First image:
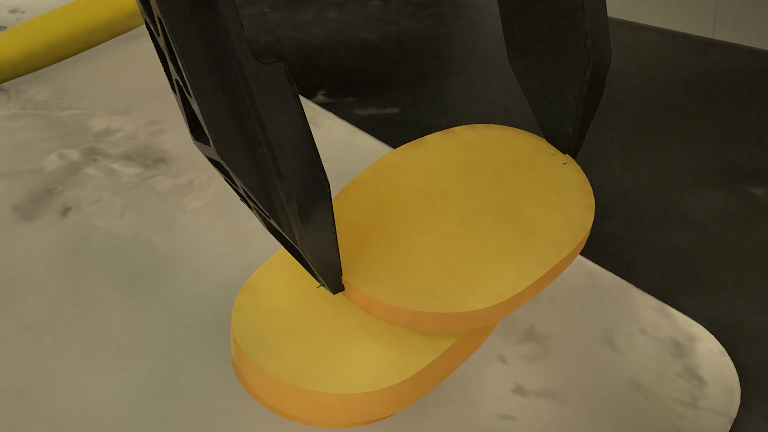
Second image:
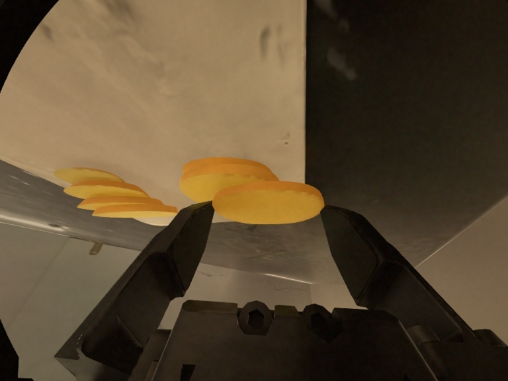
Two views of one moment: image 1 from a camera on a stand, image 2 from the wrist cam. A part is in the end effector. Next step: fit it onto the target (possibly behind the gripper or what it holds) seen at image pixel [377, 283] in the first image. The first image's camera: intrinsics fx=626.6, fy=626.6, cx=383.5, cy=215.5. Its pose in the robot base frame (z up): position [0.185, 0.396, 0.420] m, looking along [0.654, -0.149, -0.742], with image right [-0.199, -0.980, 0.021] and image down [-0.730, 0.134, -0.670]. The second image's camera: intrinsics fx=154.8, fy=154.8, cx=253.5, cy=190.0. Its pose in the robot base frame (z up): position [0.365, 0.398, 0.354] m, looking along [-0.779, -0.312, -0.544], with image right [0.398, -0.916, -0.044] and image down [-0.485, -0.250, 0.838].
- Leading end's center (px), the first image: [461, 224]
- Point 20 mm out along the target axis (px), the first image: [378, 228]
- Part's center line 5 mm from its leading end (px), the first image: [464, 210]
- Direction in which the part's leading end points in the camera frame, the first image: [-0.04, 0.67, 0.74]
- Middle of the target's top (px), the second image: [231, 195]
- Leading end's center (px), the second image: [267, 203]
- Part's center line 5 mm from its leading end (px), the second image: [267, 209]
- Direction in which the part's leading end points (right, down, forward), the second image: [0.03, -0.84, 0.54]
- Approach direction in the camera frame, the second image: [0.04, -0.84, 0.54]
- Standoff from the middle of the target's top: 5 mm
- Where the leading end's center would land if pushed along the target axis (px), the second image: [266, 196]
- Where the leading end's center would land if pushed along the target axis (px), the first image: [458, 238]
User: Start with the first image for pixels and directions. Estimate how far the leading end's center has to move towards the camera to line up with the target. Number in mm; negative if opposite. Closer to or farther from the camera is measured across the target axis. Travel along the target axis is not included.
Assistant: 17
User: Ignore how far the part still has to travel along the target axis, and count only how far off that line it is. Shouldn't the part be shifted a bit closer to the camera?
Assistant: Yes
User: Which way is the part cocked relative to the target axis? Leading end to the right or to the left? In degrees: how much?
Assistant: Left, 1°
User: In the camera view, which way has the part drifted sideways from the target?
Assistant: To the right
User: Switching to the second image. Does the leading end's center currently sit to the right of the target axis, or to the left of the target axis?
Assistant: Right
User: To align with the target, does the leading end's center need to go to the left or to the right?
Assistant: Left
